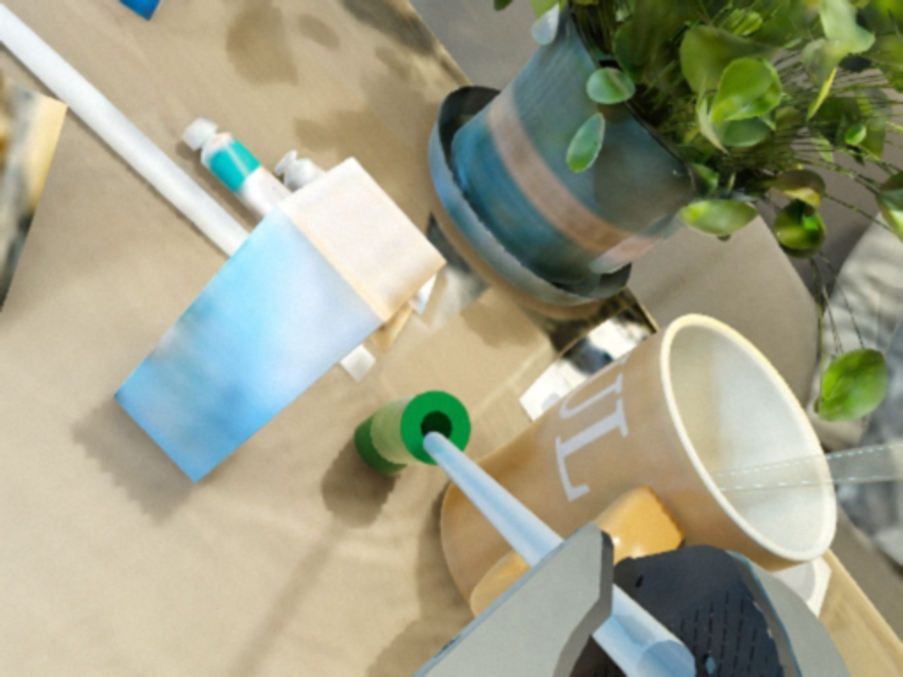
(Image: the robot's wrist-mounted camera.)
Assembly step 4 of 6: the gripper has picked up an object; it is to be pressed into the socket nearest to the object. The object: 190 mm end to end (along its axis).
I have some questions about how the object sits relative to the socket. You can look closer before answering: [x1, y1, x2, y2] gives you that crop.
[350, 390, 530, 570]
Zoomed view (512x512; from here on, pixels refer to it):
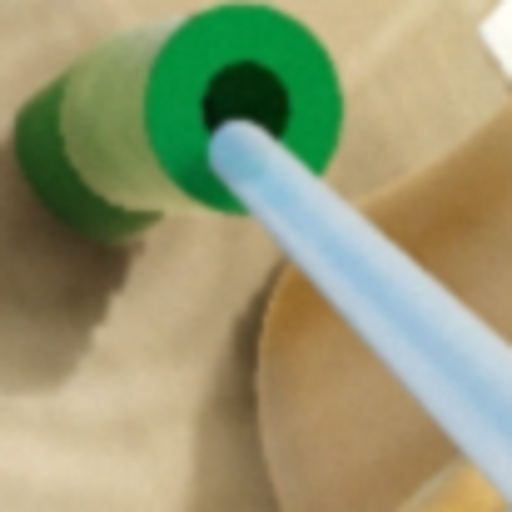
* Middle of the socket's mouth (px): [246, 108]
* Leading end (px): [239, 152]
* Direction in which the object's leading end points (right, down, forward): [-0.17, -0.02, 0.98]
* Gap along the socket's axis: 5 mm
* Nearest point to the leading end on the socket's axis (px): [258, 106]
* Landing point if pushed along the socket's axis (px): [227, 153]
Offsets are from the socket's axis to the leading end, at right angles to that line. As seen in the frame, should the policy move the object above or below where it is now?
Above
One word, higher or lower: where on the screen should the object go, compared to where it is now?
higher
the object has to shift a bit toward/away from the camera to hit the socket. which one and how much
away, 3 mm
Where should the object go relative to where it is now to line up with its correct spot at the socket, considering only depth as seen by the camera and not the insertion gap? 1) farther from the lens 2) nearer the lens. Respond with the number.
1
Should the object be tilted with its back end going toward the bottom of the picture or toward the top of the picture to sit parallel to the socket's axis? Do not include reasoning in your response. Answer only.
Up
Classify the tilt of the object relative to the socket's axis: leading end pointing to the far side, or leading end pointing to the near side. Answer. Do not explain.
Far side
